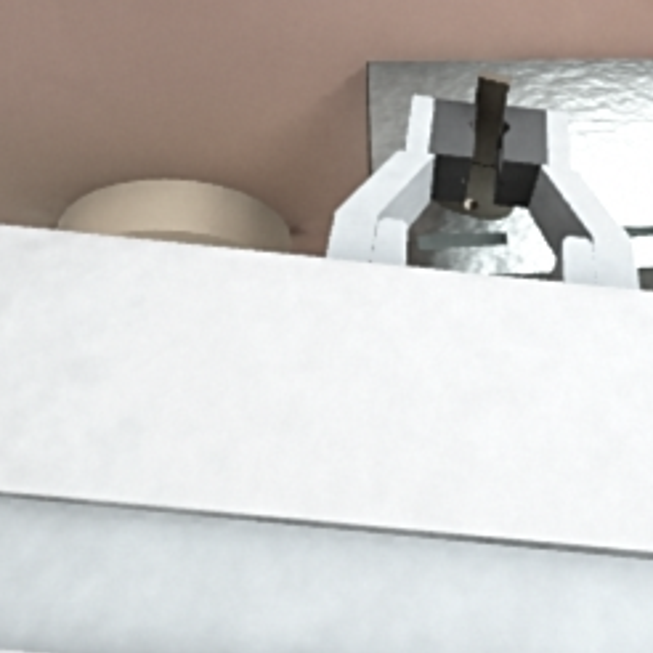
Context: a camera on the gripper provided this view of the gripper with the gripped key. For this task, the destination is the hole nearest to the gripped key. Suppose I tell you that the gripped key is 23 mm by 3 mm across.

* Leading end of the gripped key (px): (469, 211)
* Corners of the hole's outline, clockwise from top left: (417, 235), (506, 231), (509, 245), (418, 249)
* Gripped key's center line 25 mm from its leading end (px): (479, 157)
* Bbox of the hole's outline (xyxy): [417, 231, 509, 249]
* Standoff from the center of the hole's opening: 2 mm
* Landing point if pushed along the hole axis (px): (468, 215)

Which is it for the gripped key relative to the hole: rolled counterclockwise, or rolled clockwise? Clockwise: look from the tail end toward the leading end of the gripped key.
Clockwise

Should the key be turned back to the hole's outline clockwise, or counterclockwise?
counterclockwise

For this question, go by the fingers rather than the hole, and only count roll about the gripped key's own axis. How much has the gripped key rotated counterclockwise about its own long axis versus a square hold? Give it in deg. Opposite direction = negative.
-10

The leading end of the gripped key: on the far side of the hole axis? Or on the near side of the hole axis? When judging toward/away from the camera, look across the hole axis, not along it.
Far side

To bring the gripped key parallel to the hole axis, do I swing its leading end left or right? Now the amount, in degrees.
Left, 1°

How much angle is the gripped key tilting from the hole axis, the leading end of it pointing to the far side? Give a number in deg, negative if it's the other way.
1
